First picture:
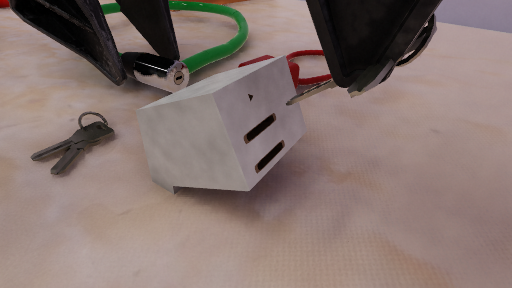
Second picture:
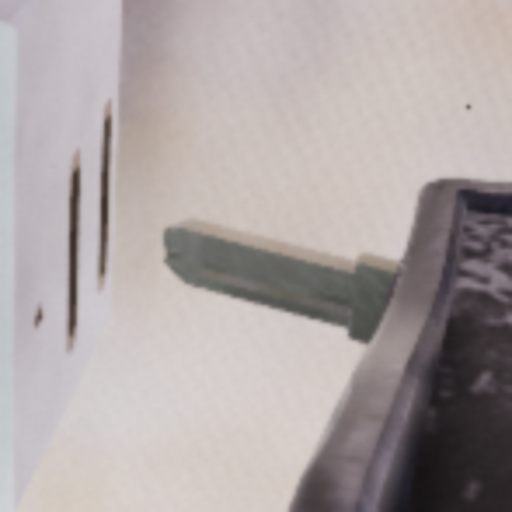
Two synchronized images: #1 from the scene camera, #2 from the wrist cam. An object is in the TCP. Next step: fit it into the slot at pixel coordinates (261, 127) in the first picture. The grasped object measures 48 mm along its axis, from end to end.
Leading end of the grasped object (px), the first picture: (287, 103)
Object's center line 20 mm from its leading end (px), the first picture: (339, 79)
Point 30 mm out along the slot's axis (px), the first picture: (341, 119)
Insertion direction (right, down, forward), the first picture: [-0.78, 0.05, 0.62]
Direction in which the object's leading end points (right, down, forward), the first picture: [-0.70, 0.25, 0.67]
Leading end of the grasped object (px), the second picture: (166, 244)
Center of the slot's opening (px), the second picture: (73, 253)
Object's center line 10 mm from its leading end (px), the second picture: (268, 272)
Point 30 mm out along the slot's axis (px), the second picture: (387, 301)
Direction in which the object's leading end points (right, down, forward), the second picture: [-0.90, -0.18, 0.39]
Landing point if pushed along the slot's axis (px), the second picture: (57, 227)
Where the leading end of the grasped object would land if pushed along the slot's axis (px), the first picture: (264, 106)

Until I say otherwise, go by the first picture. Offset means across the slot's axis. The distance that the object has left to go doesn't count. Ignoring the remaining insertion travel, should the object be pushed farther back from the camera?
No.

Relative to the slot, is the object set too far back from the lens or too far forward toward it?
Too far back from the lens, 3.8 mm.

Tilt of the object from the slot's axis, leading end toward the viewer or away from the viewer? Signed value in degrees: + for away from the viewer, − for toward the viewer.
4

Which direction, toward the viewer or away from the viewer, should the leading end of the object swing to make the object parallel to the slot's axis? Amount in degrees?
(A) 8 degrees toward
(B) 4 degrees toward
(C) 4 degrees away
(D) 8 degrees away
B

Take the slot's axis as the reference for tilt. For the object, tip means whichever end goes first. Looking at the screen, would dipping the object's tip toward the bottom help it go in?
No

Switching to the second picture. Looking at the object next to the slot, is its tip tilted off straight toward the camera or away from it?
Its tip is tilted off away from the camera.

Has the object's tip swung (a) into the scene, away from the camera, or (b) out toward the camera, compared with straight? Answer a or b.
a

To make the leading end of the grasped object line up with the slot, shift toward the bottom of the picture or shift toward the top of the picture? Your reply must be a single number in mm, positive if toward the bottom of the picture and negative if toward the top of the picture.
2.2

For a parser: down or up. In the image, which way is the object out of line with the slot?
up
